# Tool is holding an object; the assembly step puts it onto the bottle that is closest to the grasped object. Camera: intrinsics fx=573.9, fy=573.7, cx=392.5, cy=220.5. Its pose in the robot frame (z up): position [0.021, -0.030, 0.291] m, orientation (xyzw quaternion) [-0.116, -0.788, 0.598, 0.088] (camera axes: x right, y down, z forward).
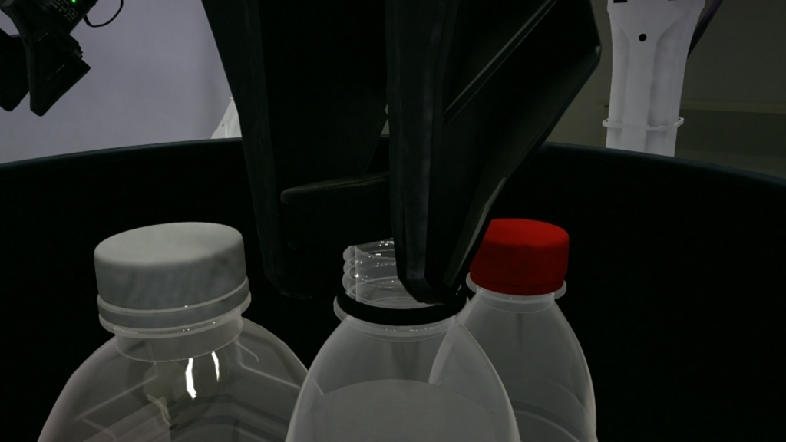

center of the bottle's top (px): (402, 242)
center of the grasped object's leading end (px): (359, 233)
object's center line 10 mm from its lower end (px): (351, 186)
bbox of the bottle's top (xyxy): [349, 227, 455, 259]
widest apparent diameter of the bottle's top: 107 px
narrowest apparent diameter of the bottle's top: 32 px
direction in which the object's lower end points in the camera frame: [0.15, 0.98, 0.13]
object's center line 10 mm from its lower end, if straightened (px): (358, 187)
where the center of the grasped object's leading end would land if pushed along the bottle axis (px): (359, 256)
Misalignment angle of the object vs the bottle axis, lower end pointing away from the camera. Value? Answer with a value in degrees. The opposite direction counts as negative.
-8.1
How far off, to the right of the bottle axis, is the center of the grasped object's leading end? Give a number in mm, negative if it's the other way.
-9.5
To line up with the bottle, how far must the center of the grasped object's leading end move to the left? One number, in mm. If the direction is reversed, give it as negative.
-9.5
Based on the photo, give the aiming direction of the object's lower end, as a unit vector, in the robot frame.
[-0.11, 0.18, -0.98]
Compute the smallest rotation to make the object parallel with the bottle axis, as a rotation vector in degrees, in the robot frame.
[-10, -6, 0]
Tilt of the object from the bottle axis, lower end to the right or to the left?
right
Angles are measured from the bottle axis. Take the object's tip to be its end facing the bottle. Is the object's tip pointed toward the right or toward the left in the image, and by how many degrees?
Toward the right, 8.7°
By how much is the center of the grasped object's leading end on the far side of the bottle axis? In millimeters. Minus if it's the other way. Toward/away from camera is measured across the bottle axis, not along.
-9.7
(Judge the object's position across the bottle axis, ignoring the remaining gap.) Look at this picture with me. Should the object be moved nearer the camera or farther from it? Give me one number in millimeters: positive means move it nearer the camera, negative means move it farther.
-9.7 mm
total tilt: 11.9°
